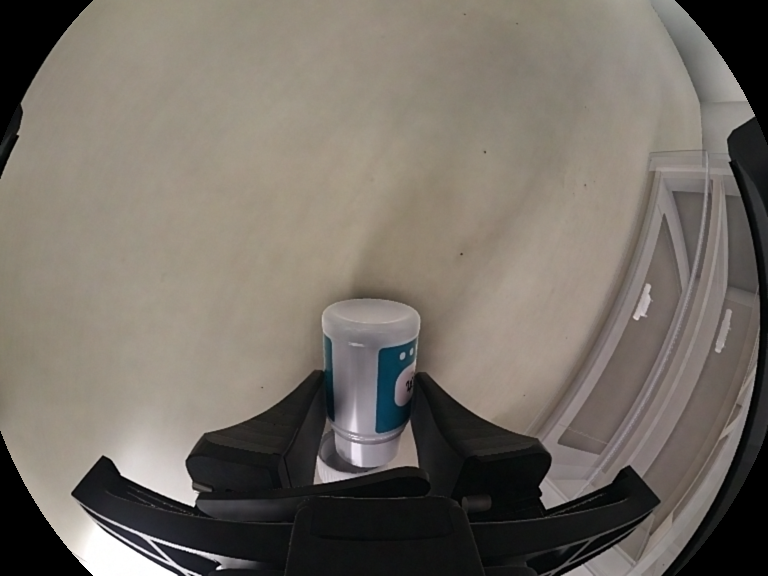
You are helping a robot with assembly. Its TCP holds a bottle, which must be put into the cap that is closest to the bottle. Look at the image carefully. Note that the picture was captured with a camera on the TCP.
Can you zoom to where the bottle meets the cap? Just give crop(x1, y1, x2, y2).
crop(210, 200, 490, 480)
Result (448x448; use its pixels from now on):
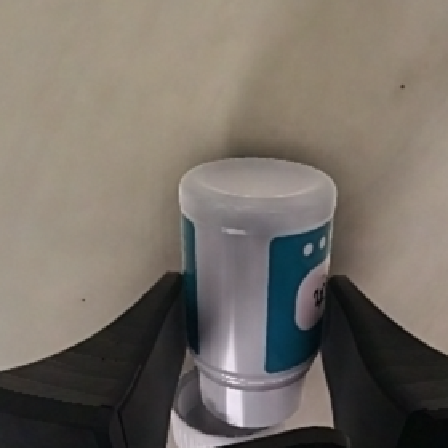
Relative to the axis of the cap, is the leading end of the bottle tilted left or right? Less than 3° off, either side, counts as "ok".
ok
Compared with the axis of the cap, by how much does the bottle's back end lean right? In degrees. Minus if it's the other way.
-1
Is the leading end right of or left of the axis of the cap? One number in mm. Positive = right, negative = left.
7.1
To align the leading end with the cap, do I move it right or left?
Left
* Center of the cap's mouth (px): (228, 395)
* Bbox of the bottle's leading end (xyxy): [201, 359, 303, 427]
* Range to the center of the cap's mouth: 14.4 cm
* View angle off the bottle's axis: 46°
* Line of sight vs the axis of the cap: 46°
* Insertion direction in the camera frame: [-0.05, 0.98, 0.21]
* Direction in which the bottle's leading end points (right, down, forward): [-0.04, 0.98, 0.21]
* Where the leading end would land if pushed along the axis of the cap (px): (252, 396)
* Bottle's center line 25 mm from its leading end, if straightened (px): (254, 326)
